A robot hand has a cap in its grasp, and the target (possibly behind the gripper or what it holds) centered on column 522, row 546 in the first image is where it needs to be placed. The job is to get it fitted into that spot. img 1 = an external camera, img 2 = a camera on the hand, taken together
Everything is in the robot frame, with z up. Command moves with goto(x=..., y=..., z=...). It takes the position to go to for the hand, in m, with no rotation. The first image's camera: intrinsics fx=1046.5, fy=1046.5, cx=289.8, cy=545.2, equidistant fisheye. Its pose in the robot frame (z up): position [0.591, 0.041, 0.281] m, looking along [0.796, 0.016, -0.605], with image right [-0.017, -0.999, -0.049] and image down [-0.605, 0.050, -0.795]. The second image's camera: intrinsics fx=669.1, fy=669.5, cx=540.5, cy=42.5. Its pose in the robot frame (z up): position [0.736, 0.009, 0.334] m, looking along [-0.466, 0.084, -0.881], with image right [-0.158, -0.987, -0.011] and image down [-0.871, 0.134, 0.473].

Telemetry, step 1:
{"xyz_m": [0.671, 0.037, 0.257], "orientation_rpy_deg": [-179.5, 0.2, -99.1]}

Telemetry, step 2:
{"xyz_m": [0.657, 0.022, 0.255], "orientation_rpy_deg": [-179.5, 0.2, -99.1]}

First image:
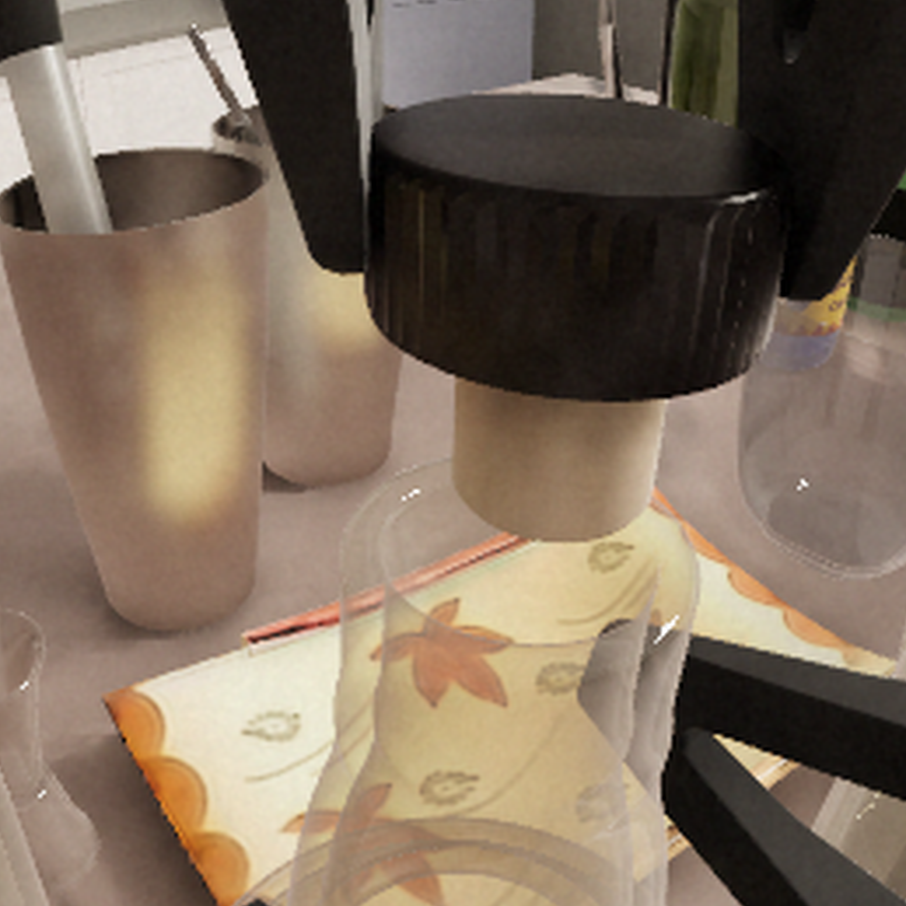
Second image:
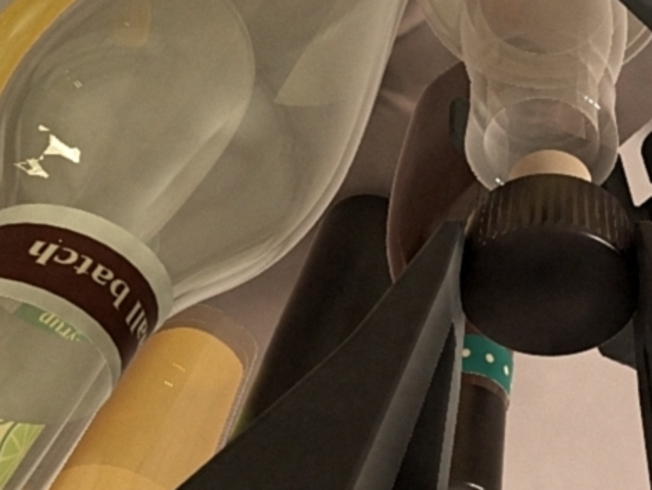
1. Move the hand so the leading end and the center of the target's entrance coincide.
goto(x=0.659, y=0.023, z=0.248)

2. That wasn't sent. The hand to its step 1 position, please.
goto(x=0.671, y=0.037, z=0.257)
